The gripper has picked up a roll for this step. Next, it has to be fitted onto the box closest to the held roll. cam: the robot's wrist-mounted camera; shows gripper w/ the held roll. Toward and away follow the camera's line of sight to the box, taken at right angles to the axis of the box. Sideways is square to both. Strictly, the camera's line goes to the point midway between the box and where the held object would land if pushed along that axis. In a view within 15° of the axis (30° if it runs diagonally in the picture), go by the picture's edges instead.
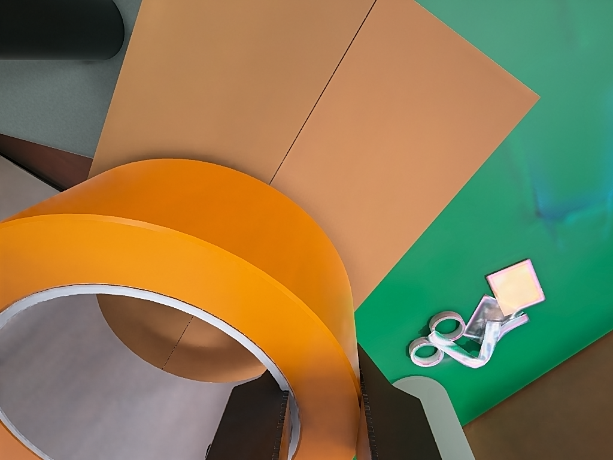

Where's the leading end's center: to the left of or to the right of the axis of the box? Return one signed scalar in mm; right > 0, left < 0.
-0.3
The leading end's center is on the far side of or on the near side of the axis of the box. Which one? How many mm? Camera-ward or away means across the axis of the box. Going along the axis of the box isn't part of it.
Far side, 7.3 mm
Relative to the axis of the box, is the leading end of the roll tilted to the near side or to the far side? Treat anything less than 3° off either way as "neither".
neither
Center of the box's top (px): (225, 259)
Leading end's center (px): (199, 308)
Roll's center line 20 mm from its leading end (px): (177, 350)
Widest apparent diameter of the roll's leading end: 316 px
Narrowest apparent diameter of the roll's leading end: 240 px
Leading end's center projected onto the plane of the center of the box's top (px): (218, 271)
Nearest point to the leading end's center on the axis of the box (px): (207, 295)
